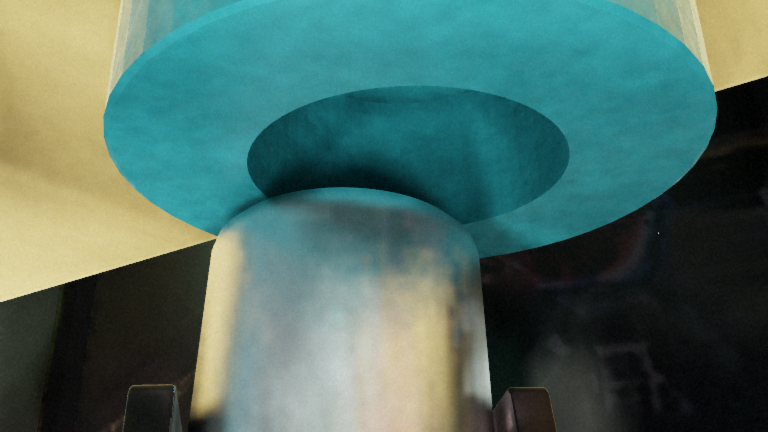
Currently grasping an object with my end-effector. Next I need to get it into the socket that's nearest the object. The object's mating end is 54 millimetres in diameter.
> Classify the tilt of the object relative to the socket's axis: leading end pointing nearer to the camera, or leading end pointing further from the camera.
further
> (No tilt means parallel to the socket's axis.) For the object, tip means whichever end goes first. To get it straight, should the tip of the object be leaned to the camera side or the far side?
Lean it 5° to the camera side.
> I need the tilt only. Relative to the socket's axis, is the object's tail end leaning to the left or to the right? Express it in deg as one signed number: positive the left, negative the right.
1
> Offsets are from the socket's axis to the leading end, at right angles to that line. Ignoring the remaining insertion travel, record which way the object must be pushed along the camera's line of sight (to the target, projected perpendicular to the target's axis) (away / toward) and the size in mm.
Toward, 26.7 mm
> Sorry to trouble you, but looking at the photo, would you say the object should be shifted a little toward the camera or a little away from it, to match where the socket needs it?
toward
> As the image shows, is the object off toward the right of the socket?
No
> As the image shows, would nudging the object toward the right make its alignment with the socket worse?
No
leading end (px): [346, 241]
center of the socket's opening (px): [407, 172]
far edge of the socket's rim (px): [402, 230]
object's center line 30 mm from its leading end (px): [343, 387]
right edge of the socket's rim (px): [565, 170]
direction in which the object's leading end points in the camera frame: [0.00, -0.89, 0.46]
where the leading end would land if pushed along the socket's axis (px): [346, 229]
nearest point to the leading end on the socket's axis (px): [407, 185]
